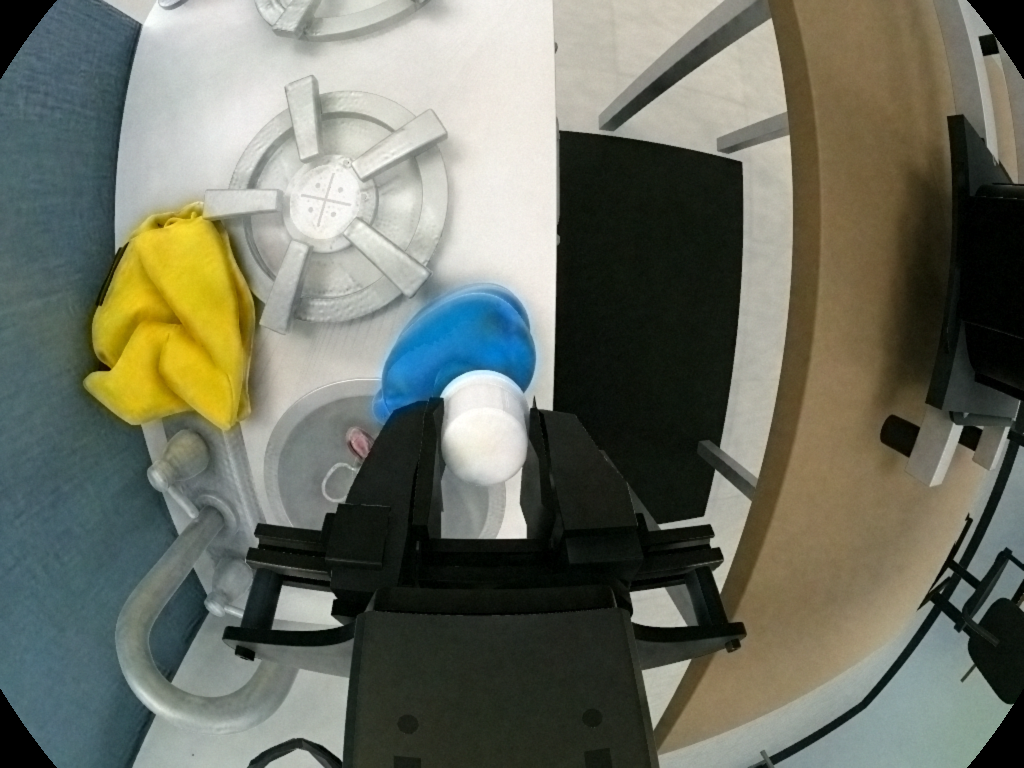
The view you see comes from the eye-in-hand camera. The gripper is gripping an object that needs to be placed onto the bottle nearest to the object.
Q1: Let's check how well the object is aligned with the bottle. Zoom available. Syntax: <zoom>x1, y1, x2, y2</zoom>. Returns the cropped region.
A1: <zoom>390, 320, 550, 480</zoom>
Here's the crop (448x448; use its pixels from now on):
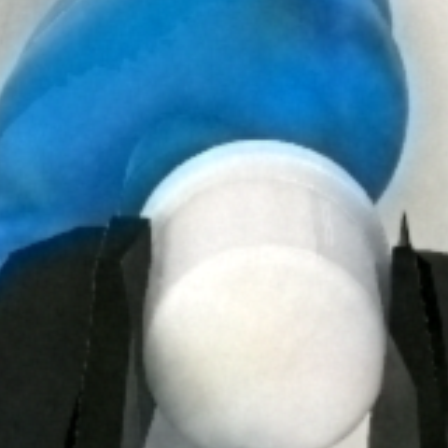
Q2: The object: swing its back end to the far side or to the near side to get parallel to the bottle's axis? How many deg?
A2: 0°
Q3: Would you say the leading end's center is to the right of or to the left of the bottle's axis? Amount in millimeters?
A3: 5.9 mm right
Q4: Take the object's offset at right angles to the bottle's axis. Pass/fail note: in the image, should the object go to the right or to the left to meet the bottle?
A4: To the left
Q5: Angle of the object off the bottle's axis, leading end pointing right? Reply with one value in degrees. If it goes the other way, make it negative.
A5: 1
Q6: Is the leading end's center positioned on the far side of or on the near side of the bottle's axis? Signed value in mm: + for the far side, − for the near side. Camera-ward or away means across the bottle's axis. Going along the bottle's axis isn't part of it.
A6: 4.8
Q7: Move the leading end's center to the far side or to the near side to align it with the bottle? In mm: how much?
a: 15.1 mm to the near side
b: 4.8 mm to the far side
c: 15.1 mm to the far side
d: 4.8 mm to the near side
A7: d
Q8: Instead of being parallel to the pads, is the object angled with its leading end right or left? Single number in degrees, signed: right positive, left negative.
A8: -1
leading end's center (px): (258,262)
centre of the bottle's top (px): (196,217)
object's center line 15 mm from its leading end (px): (263,322)
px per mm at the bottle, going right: 10.1
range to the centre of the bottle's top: 11.4 cm
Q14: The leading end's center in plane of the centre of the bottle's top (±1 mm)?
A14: yes
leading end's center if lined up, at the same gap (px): (196,220)
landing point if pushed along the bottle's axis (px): (258,258)
